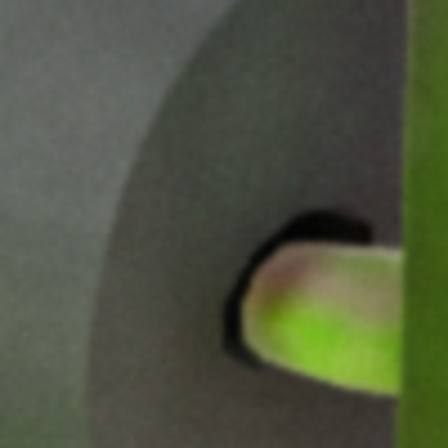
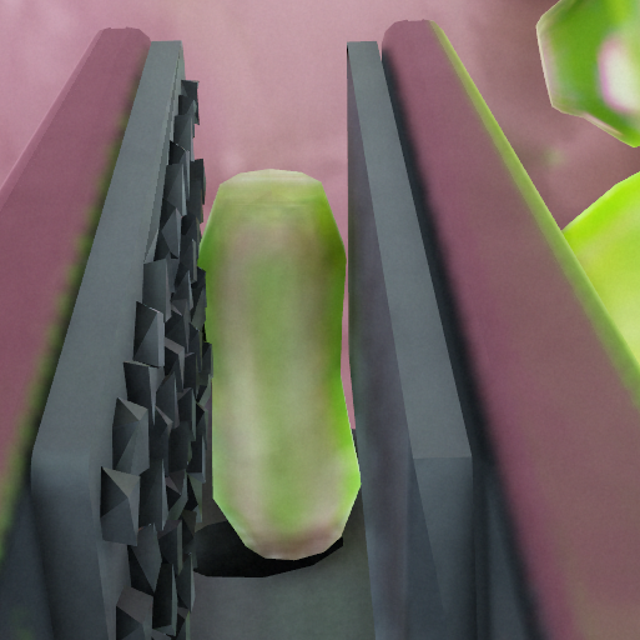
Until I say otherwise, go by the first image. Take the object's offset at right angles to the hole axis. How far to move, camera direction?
2.8 mm away from the camera.
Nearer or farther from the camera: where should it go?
farther
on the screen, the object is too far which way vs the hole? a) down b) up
a
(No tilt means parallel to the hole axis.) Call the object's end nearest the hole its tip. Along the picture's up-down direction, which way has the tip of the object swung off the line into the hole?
Downward
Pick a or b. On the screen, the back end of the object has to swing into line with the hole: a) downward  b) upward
a
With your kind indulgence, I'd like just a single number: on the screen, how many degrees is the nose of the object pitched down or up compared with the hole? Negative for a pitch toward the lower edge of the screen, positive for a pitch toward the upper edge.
-5°
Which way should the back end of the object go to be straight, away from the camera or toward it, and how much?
Away from the camera, 3 degrees.
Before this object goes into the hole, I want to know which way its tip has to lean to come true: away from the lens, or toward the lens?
Toward the lens
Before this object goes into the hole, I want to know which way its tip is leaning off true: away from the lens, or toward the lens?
Away from the lens
